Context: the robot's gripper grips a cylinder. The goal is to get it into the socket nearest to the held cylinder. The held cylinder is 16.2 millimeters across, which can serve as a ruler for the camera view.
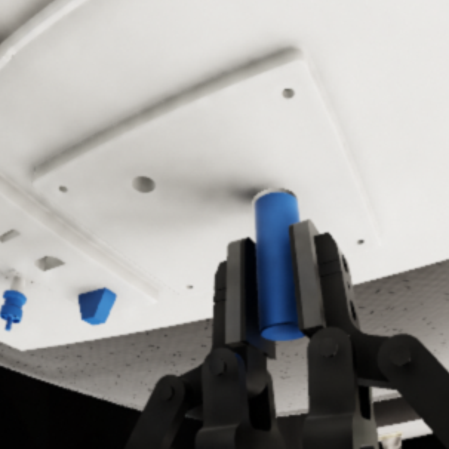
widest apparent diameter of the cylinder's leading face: 44 px
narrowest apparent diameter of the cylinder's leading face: 27 px
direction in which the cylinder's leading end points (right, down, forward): [-0.05, -0.82, 0.57]
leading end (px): [276, 204]
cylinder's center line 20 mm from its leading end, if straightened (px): [280, 251]
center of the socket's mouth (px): [274, 203]

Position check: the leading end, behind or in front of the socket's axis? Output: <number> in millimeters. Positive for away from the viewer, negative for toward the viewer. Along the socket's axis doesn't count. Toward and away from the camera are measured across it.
-3.9

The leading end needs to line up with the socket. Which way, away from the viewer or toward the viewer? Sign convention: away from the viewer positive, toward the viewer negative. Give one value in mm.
3.9
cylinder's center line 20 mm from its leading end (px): [279, 251]
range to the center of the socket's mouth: 15.6 cm
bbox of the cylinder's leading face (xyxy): [254, 191, 298, 217]
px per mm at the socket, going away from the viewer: 1.6
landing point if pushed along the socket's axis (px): [275, 196]
